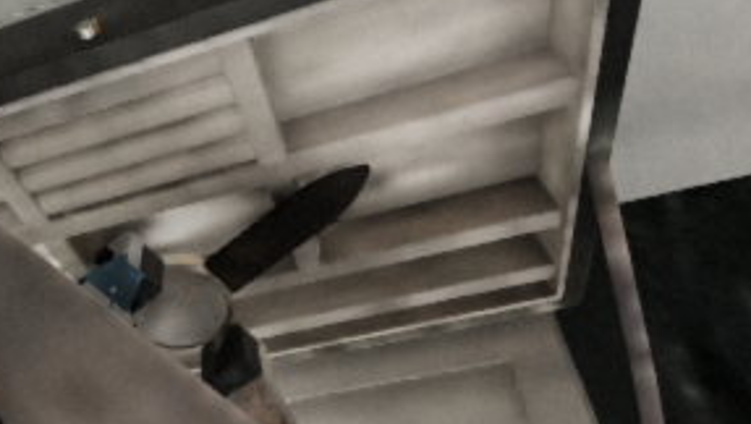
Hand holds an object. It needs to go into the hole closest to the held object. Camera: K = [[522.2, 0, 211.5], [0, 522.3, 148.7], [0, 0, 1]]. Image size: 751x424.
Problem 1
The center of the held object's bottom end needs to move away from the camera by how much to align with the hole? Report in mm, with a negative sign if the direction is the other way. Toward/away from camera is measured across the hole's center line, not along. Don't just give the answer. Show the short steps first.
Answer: Leading end at x=179, y=294, hole at x=186, y=255
Gap along the axis ≈ 11.1 mm
Pushed straight in, it lands at x=180, y=266
Its miss has a component of 11.4 px away from the camera
Scale that way ≈ 1.86 px/mm
Offset = 11.4 / 1.86 = 6.1 mm
Answer: -6.1
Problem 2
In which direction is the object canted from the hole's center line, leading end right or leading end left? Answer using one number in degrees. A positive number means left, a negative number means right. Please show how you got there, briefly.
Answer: Leading end at x=179, y=294
10 mm back along its center line: x=179, y=315
If it were straight, that would be at x=179, y=321
The difference has a component of 0.2 px right
At about 3.2 px/mm, that's 0.2 / 3.2 = 0.1 mm
Its rear end leans asin(0.1 / 10) = 1° that way, so its leading end points left
Answer: 1
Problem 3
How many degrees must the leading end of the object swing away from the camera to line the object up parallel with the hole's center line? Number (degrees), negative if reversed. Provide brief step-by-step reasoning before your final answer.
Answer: If it were straight, the object would be seen about 55° from end-on
It's seen about 40° from end-on
Its rear end leans 55 - 40 = 15° toward the camera, so its leading end points away from the camera
Answer: -15
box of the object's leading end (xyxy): [128, 251, 230, 333]
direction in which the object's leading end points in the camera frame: [-0.05, -0.41, 0.91]
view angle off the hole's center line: 51°
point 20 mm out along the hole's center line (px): x=185, y=306
